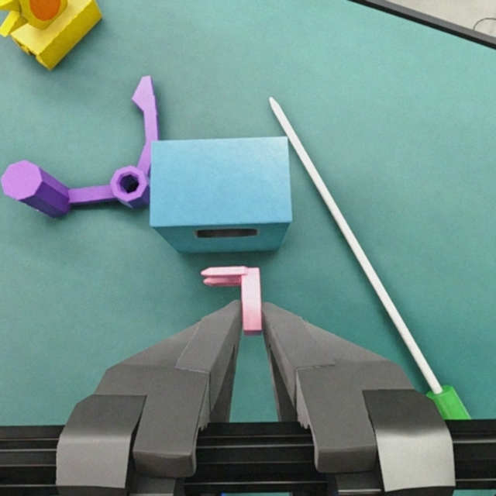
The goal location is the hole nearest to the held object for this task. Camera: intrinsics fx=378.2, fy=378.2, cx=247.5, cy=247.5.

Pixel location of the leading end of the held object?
[230, 273]
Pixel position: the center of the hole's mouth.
[226, 233]
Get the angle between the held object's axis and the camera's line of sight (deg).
67
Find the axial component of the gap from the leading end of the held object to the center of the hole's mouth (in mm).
16.8
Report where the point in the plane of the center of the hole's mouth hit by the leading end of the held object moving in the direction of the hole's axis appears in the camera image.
[229, 236]
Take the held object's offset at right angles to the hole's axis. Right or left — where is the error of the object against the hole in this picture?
Right
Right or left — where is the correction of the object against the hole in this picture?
Left
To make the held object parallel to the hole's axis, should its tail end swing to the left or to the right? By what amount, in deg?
0°
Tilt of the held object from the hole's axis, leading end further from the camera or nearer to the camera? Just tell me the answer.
further
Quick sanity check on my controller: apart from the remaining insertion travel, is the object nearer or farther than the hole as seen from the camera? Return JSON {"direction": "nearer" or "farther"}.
{"direction": "farther"}
